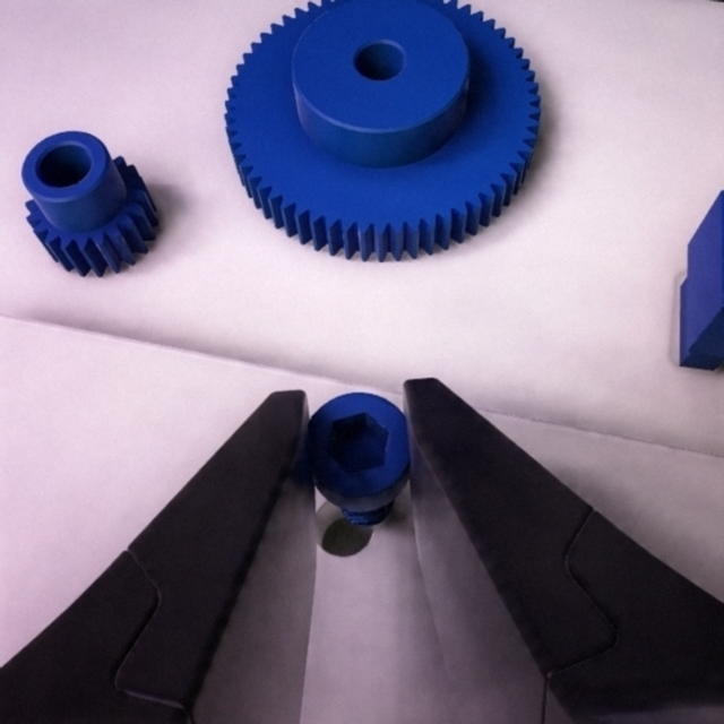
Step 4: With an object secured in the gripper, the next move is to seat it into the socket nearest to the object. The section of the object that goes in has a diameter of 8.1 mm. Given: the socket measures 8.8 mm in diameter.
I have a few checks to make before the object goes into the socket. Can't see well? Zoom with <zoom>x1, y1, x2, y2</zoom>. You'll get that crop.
<zoom>280, 410, 440, 570</zoom>
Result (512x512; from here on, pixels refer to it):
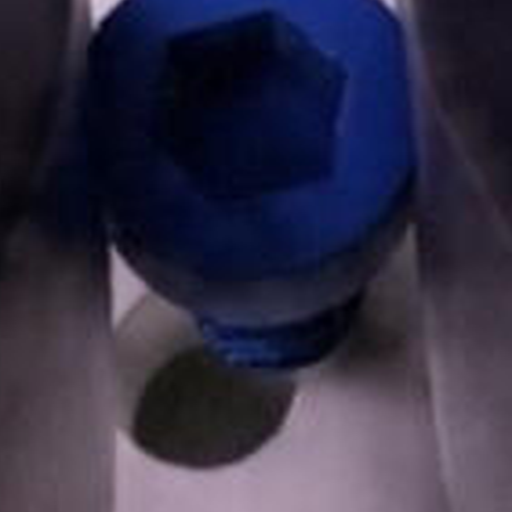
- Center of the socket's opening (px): (202, 370)
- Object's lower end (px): (275, 285)
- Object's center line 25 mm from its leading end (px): (252, 131)
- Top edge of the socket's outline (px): (203, 275)
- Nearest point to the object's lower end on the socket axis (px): (197, 354)
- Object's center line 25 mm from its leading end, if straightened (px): (250, 119)
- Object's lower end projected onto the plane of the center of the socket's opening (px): (278, 303)
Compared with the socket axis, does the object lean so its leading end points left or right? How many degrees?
Left, 0.2°
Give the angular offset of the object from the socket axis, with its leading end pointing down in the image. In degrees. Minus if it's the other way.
-1.1
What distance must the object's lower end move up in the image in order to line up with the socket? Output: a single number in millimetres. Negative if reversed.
-3.1
